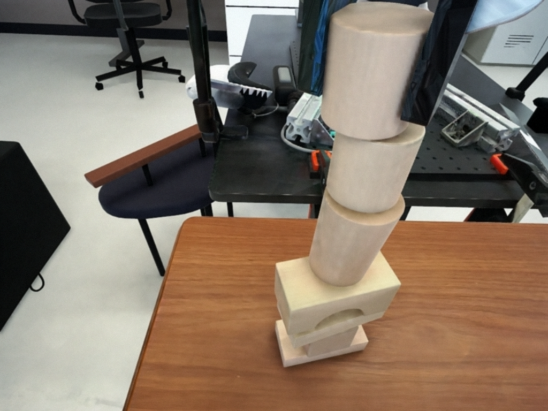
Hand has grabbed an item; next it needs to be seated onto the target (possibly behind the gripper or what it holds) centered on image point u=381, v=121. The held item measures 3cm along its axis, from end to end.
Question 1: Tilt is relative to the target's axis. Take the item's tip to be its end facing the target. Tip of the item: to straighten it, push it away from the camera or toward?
Toward
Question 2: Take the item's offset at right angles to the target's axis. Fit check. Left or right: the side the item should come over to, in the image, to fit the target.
Right
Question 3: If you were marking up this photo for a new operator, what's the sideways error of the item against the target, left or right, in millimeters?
Left, 6.0 mm
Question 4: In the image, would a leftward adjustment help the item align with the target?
No
